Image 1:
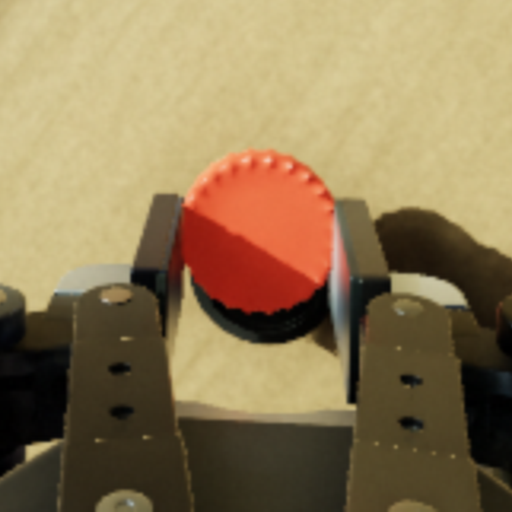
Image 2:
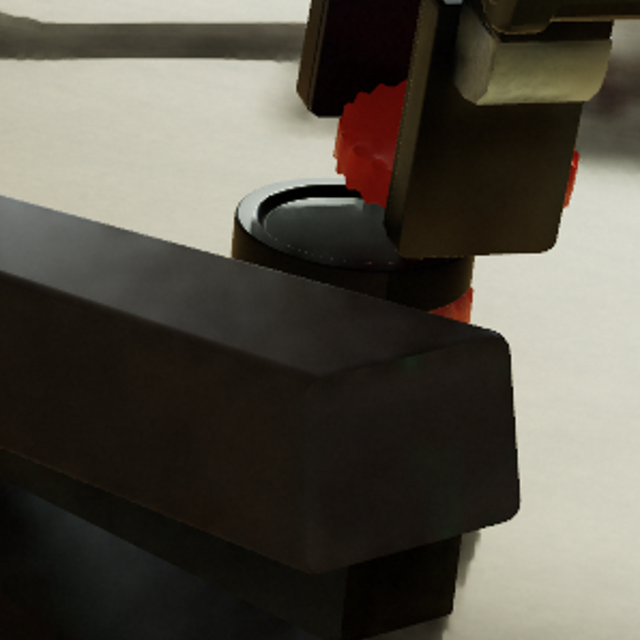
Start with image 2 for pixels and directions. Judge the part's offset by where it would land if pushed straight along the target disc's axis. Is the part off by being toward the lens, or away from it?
Away from the lens, 5.5 mm.
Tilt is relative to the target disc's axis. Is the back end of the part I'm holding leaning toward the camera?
Yes.
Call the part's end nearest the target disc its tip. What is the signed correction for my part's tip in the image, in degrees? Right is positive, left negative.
3°
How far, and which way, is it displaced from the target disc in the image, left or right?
11.9 mm right
